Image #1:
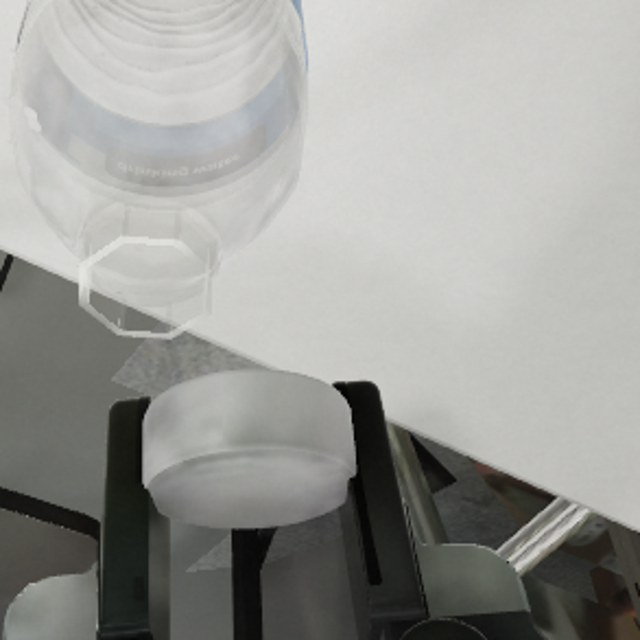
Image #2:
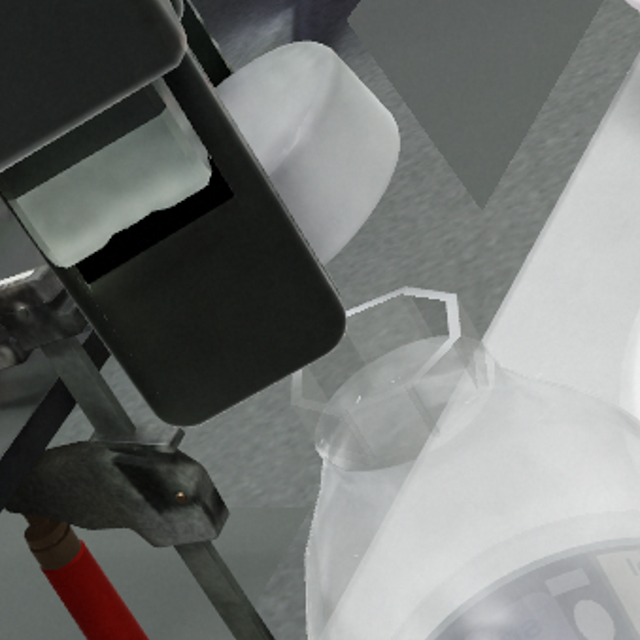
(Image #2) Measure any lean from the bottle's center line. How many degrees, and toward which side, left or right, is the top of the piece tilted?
13 degrees, left

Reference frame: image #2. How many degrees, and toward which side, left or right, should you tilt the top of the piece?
13 degrees, right

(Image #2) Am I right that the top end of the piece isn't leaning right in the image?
Yes

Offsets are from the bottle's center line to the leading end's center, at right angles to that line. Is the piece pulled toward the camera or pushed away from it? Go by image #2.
pulled

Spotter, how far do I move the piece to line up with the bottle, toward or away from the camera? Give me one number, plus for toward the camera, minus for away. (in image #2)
-15.7 mm

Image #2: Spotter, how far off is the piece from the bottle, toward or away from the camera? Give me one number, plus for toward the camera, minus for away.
+15.7 mm
